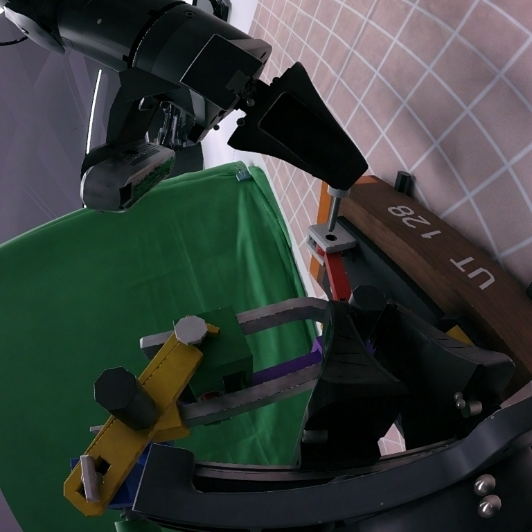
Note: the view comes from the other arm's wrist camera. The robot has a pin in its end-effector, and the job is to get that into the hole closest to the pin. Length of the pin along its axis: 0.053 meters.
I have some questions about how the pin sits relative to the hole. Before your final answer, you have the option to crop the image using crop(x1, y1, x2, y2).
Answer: crop(270, 180, 370, 280)
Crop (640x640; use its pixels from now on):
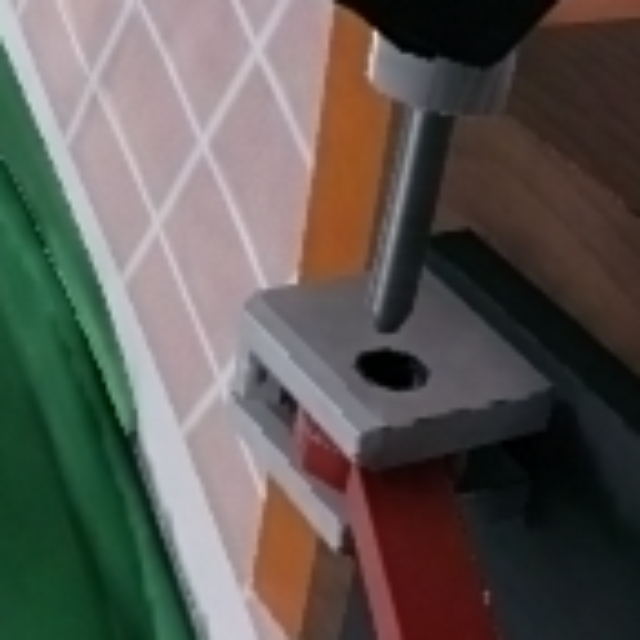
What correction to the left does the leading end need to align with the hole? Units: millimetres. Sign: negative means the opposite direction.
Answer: -1.6
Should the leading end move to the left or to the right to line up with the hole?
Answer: Right
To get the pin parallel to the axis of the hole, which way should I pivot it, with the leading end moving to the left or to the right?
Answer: Right
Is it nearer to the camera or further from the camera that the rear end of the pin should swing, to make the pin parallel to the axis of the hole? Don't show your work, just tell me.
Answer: Nearer
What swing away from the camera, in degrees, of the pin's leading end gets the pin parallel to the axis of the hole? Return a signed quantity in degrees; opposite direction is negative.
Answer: 8
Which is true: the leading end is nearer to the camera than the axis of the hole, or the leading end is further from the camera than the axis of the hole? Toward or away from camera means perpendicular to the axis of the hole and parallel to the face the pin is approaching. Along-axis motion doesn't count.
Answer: Nearer
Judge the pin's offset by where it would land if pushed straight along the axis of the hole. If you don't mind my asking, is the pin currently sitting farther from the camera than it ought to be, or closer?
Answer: closer
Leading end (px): [384, 330]
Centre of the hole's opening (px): [391, 370]
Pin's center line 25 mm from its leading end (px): [433, 105]
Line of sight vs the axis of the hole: 57 degrees
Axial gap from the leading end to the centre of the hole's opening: 5.7 mm
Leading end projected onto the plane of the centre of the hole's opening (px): [375, 375]
